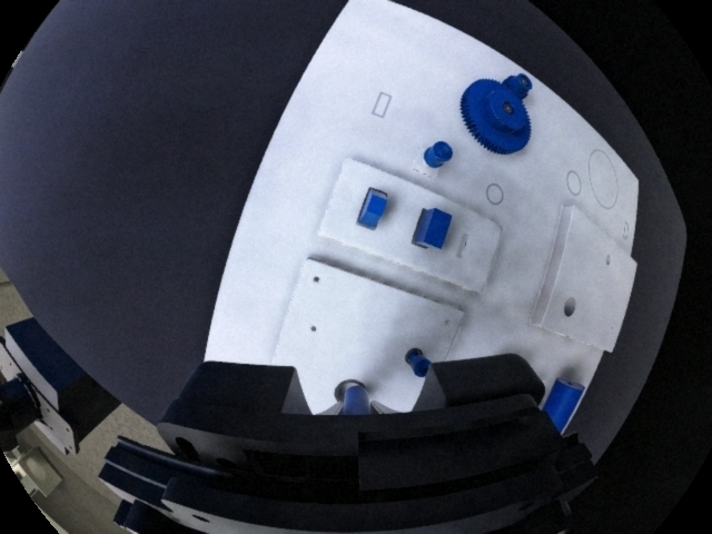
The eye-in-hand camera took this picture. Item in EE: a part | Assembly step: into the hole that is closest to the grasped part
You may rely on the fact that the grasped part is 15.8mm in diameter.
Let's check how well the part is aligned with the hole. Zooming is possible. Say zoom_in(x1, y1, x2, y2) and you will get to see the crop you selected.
zoom_in(280, 350, 400, 470)
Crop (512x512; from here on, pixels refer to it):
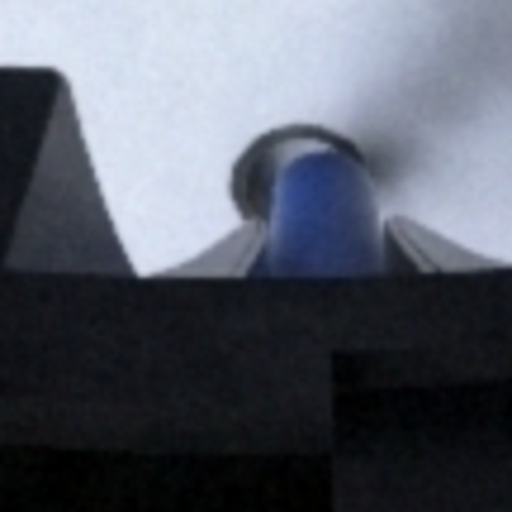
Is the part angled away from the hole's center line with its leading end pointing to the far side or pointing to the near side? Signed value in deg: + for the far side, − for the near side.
11
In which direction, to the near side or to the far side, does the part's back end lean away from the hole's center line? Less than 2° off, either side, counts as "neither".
Near side
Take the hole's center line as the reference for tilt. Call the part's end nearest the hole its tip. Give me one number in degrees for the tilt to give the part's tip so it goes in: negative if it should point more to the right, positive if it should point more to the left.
+4°
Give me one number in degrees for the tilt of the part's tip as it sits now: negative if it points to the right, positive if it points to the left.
-4°
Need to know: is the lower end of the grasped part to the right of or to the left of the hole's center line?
Right
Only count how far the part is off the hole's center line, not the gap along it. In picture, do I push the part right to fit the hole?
No
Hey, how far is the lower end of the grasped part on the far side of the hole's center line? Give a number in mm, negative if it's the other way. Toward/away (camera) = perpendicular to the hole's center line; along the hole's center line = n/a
0.7
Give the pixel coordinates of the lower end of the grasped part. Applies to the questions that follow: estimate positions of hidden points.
(324, 196)
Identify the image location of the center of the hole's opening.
(299, 185)
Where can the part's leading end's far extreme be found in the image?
(333, 240)
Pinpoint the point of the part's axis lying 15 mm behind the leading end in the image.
(326, 234)
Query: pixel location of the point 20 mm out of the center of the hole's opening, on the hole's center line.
(313, 257)
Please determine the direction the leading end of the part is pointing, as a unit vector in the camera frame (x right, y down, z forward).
[-0.02, 0.09, 1.00]
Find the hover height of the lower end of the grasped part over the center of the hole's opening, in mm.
3.5
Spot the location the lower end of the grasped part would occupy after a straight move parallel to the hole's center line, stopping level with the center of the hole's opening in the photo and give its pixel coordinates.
(322, 184)
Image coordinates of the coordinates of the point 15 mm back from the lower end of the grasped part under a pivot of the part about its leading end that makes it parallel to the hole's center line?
(337, 250)
